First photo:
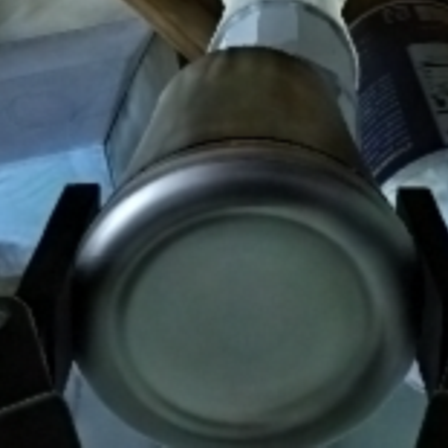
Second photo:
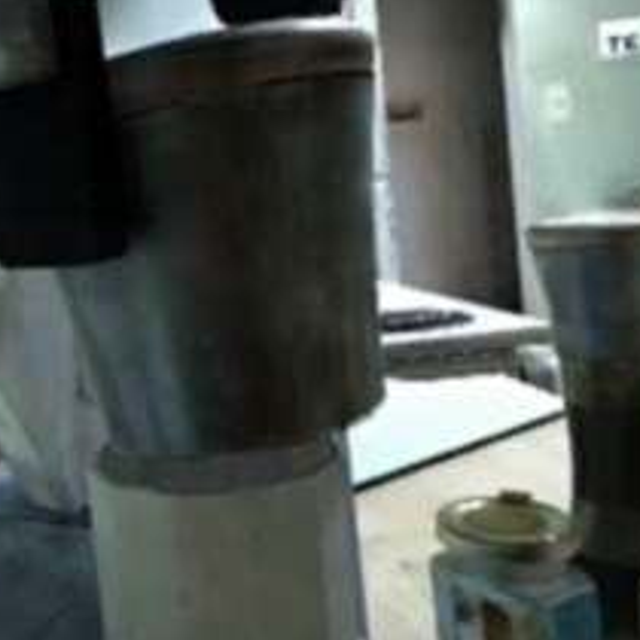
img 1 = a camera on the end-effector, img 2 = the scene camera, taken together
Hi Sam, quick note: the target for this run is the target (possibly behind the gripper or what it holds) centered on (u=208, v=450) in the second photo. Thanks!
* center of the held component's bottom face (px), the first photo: [248, 131]
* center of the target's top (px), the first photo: [280, 131]
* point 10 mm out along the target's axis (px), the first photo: [280, 151]
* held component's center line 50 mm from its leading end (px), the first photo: [247, 280]
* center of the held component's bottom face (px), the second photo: [242, 413]
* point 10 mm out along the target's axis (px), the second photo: [202, 394]
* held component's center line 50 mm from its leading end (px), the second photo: [185, 136]
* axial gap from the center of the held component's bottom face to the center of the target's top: 4.6 mm
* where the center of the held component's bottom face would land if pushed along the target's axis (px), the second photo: [244, 439]
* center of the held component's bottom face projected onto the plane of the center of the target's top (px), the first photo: [249, 123]

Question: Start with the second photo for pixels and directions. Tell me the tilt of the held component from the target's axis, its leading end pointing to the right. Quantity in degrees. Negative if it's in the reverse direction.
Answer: 5

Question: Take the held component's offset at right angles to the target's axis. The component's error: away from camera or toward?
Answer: Away from the camera.

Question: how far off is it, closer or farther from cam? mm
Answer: farther, 5.7 mm

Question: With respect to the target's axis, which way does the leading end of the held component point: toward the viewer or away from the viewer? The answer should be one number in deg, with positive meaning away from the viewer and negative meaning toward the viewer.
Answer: 0
